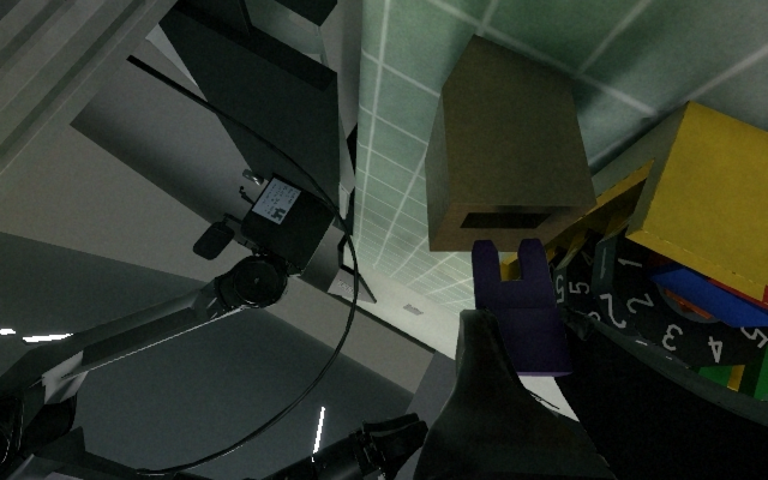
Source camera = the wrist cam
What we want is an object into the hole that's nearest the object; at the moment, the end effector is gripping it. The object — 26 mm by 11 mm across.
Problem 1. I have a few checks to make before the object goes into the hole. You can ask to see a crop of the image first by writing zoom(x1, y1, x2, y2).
zoom(380, 150, 640, 410)
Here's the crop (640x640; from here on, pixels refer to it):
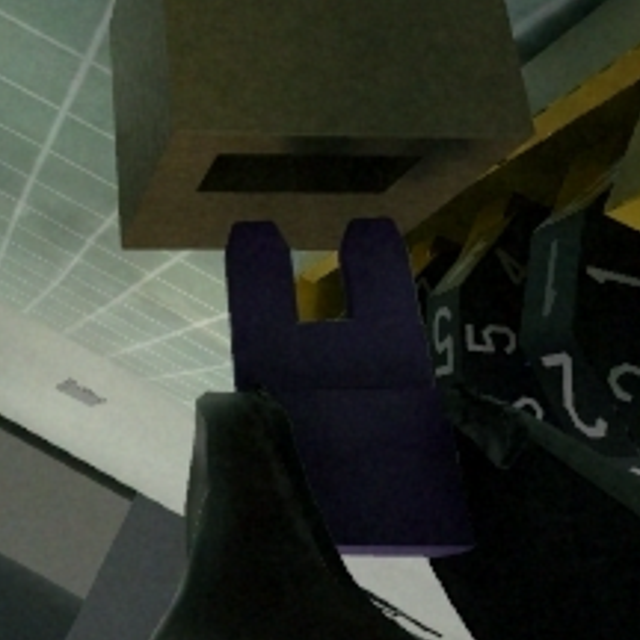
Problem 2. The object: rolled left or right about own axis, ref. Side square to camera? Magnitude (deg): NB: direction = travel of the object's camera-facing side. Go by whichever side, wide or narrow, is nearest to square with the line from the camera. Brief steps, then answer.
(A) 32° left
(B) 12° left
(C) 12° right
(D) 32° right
Across its leading end, its midline runs from (229, 224) to (393, 219)
Square to the camera, that would run from (229, 231) to (395, 212)
So it's rolled about 12° right
So: C
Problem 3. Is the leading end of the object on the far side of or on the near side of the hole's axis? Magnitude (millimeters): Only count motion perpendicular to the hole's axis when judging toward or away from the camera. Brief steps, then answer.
Leading end at (310, 222), hole at (304, 174)
Gap along the axis ≈ 5.2 mm
Pushed straight in, it lands at (305, 190)
Its miss has a component of 15.6 px to the far side
Scale that way ≈ 2.45 px/mm
Offset = 15.6 / 2.45 = 6.4 mm
So: Far side, 6.4 mm
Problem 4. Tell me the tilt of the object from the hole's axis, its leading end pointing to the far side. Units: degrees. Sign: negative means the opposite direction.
6
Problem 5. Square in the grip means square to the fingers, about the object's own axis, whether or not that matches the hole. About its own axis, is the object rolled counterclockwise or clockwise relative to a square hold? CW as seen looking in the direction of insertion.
Counterclockwise
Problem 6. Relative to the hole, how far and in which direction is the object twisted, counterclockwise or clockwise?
It's twisted 9° counterclockwise.
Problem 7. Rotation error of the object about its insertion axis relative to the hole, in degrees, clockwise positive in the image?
-9
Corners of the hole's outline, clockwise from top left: (217, 154), (425, 155), (383, 193), (195, 192)
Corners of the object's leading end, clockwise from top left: (230, 218), (396, 213), (389, 225), (227, 230)
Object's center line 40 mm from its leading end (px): (346, 495)
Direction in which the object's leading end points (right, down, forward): [0.03, -0.90, 0.44]
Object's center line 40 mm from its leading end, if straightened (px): (346, 498)
